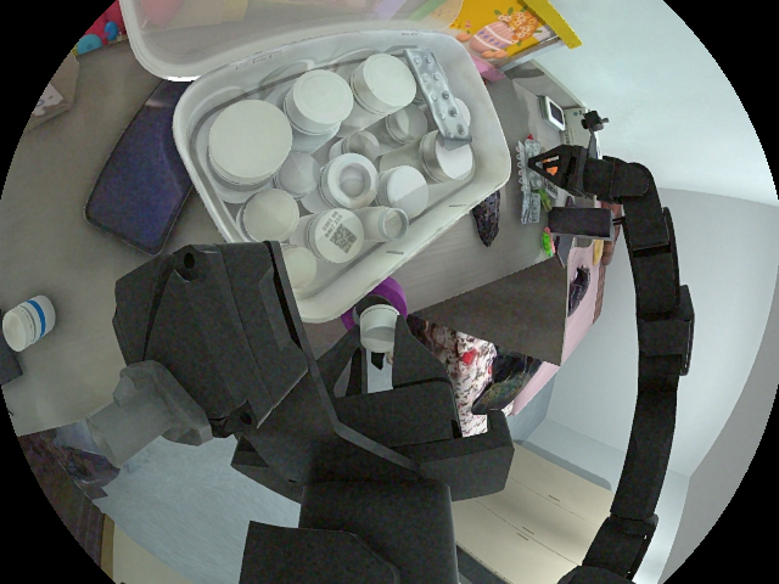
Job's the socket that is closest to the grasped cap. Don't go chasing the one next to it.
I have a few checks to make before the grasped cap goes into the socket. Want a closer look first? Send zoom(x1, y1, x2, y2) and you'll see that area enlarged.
zoom(310, 250, 440, 380)
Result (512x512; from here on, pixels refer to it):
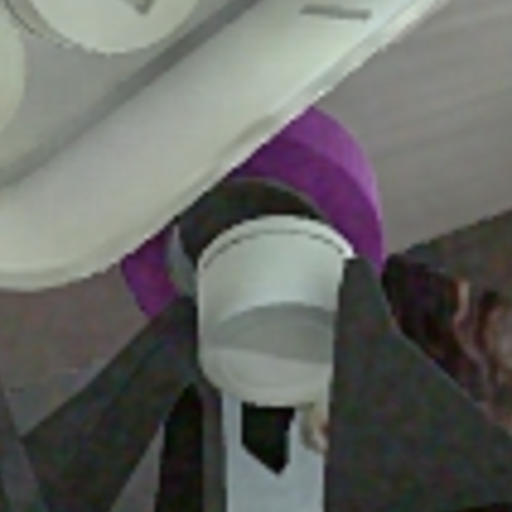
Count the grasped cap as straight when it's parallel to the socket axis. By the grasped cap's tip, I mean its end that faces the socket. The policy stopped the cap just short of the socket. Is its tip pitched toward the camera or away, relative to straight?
Its tip is pitched toward the camera.
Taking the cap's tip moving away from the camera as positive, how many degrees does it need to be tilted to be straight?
17°
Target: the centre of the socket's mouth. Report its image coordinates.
(251, 255)
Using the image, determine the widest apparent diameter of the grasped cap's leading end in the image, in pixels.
160 px
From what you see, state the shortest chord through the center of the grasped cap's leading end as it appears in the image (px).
110 px
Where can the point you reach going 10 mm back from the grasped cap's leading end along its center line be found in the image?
(280, 320)
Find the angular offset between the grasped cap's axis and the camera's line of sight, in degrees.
46°
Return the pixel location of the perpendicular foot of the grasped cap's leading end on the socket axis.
(249, 274)
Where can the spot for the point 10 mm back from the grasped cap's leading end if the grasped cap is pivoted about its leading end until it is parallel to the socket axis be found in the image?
(276, 305)
